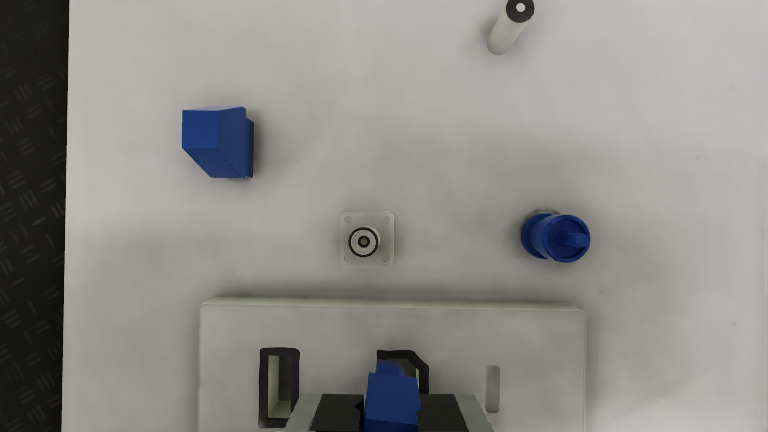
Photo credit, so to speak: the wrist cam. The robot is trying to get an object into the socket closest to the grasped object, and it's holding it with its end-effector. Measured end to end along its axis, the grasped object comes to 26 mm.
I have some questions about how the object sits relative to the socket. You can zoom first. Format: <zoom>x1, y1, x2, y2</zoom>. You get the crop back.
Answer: <zoom>330, 272, 490, 432</zoom>
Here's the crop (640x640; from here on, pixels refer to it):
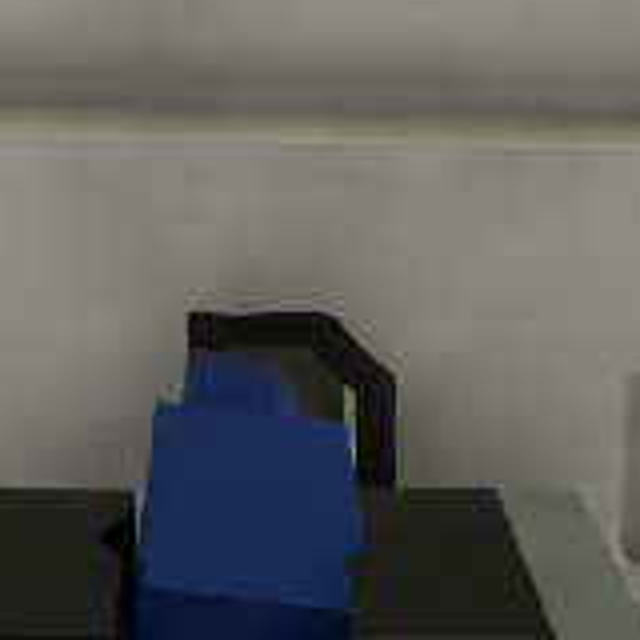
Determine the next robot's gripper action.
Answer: Swing the object's rear end 8° to the near side, pivoting on its leading end. Shift the object 4.3 mm right and 3.9 mm to the far side. Then push it straight in.
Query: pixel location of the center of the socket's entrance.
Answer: (289, 469)
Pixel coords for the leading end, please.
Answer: (229, 463)
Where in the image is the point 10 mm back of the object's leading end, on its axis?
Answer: (230, 565)
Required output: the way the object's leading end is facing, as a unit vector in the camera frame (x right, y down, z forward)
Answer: [0.00, -0.13, 0.99]
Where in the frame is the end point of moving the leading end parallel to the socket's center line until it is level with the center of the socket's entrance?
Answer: (230, 417)
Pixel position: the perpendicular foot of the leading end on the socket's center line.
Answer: (292, 519)
